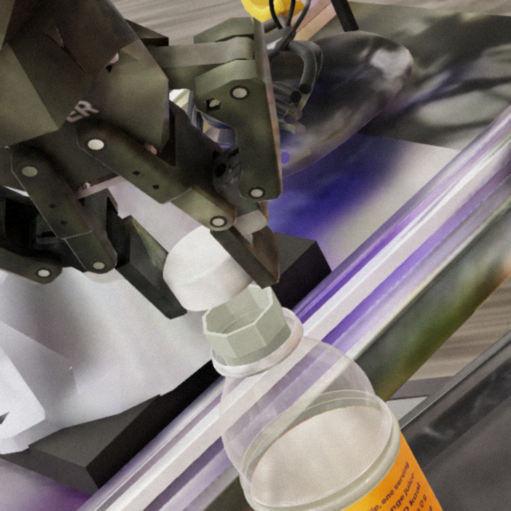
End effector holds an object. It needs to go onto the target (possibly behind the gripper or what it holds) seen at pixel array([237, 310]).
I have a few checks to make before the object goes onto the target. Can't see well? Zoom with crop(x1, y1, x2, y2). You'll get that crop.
crop(190, 200, 370, 380)
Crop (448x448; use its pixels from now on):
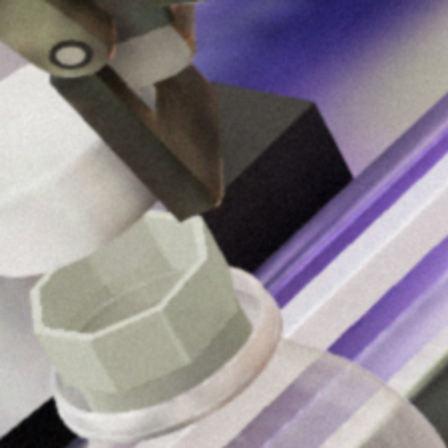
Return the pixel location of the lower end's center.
(80, 193)
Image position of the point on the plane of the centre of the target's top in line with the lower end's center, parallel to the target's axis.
(121, 267)
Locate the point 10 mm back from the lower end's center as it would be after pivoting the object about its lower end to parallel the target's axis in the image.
(50, 139)
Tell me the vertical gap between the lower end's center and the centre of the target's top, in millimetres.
14
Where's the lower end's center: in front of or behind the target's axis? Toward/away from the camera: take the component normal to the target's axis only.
Behind
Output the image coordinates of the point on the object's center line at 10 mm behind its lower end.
(44, 141)
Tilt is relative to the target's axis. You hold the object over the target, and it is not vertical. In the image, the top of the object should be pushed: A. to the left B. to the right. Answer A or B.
B
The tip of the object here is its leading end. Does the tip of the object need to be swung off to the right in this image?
No.
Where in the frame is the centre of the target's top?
(117, 274)
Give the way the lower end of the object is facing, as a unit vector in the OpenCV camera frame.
[0.49, 0.74, 0.46]
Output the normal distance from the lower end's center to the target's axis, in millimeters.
2
